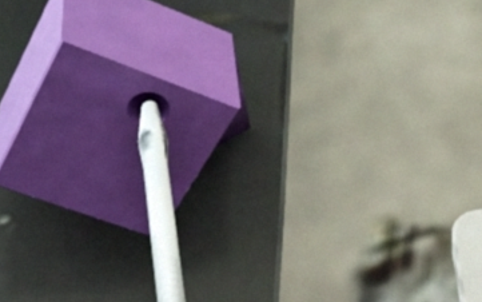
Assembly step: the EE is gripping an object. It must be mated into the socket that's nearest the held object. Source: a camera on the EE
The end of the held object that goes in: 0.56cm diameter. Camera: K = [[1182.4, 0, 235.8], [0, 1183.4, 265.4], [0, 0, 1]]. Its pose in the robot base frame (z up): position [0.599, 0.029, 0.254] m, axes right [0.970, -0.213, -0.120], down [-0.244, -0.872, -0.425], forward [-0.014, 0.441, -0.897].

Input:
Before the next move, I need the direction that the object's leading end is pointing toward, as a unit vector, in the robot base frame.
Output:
[0.04, 0.93, -0.36]
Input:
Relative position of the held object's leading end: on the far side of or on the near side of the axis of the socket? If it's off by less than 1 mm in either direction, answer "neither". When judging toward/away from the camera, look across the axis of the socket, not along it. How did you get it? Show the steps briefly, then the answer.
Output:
Leading end at (149, 107), socket at (148, 109)
Gap along the axis ≈ 4.1 mm
Pushed straight in, it lands at (149, 95)
Its miss has a component of 14.3 px to the near side
Scale that way ≈ 4.04 px/mm
Offset = 14.3 / 4.04 = 3.5 mm
So: Near side
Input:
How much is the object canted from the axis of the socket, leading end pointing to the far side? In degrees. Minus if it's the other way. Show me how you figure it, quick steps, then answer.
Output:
If it were straight, the object would be seen about 37° from end-on
It's seen about 35° from end-on
Its tail end leans 37 - 35 = 2° to the near side, so its leading end points to the far side
So: 2
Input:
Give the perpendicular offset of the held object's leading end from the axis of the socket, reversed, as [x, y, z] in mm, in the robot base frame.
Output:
[-1.0, -1.1, -3.2]
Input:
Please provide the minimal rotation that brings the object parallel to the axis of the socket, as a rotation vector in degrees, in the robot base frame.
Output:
[1, -1, -3]
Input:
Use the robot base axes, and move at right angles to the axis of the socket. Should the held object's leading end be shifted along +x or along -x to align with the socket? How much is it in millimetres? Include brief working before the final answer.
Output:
Move right ≈ -0.3 mm, along [0.97, -0.15, -0.17]
Move to the far side ≈ 3.5 mm, along [-0.21, -0.31, -0.93]
x: -0.3 × 0.97 + 3.5 × -0.21 = -1.0 mm
So: 1.0 mm -x
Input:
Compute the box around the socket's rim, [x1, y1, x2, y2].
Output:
[126, 91, 169, 126]
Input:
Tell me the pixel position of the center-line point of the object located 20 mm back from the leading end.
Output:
(156, 169)
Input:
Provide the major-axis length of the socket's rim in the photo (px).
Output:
43
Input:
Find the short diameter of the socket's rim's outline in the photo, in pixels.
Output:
34
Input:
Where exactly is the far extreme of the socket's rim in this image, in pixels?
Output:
(148, 126)
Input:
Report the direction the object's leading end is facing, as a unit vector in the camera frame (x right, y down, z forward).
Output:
[-0.12, -0.67, 0.73]
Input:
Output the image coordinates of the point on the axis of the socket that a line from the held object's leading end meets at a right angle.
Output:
(148, 121)
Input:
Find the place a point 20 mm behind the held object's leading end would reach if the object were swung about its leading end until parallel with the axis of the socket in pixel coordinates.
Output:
(151, 172)
